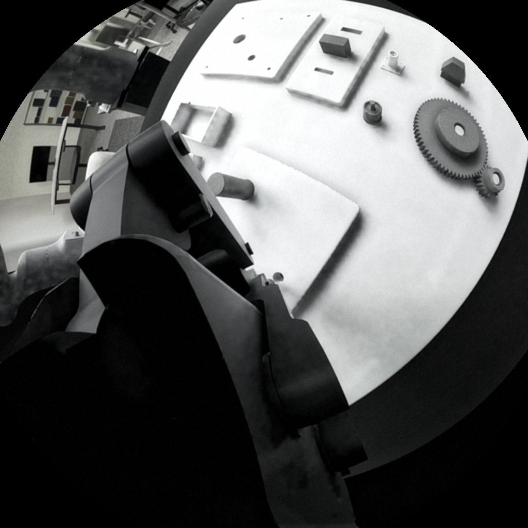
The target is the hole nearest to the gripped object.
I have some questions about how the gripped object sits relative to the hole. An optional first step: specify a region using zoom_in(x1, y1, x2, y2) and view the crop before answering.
zoom_in(220, 230, 320, 330)
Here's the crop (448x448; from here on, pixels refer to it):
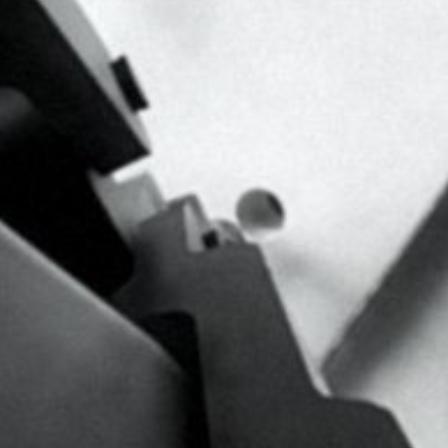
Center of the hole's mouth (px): (259, 214)
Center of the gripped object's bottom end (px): (222, 240)
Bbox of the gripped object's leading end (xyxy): [198, 217, 247, 264]
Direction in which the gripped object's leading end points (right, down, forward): [0.30, -0.27, 0.92]
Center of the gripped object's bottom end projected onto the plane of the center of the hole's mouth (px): (244, 226)

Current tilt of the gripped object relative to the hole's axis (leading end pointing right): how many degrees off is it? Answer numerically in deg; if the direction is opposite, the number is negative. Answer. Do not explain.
-10

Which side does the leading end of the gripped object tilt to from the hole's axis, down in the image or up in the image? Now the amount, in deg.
3 degrees up

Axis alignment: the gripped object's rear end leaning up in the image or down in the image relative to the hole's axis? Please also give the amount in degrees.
3 degrees down

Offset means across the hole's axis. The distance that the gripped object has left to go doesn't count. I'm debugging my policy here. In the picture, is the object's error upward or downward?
Downward

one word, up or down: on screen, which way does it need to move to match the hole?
up
